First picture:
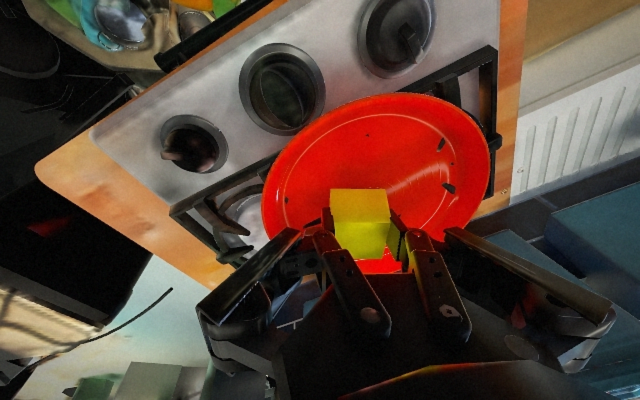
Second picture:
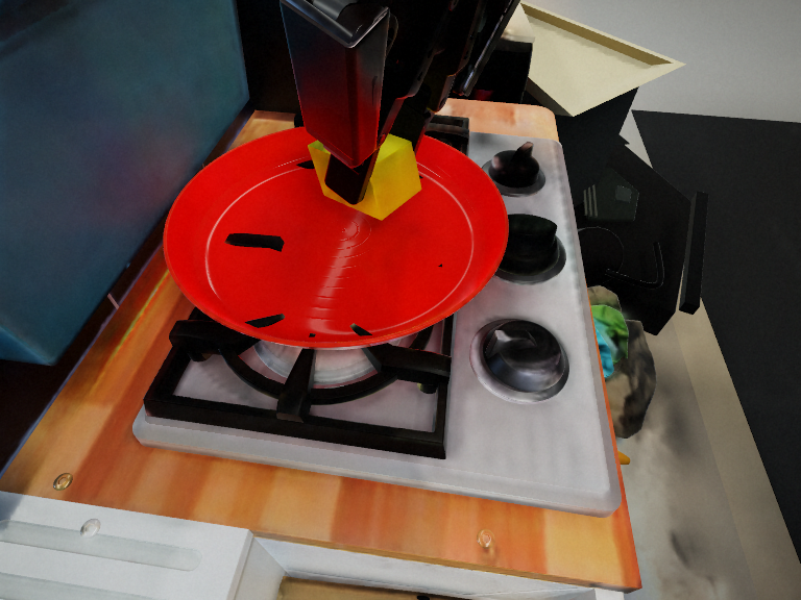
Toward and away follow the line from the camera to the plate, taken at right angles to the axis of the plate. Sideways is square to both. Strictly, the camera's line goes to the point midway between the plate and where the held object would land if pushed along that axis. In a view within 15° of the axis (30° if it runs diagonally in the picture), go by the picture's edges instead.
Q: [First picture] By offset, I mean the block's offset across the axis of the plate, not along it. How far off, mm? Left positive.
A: 13.4 mm
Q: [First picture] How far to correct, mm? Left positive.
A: -13.4 mm
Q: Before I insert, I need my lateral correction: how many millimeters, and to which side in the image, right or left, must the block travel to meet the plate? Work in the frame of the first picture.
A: 13.4 mm, right
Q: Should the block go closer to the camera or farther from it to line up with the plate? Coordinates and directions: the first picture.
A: Farther
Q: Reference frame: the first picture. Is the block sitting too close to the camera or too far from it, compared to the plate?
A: Too close
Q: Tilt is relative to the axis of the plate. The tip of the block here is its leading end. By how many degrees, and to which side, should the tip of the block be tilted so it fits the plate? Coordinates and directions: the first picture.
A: 6° to the left
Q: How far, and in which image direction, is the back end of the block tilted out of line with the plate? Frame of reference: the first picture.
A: 6° to the left
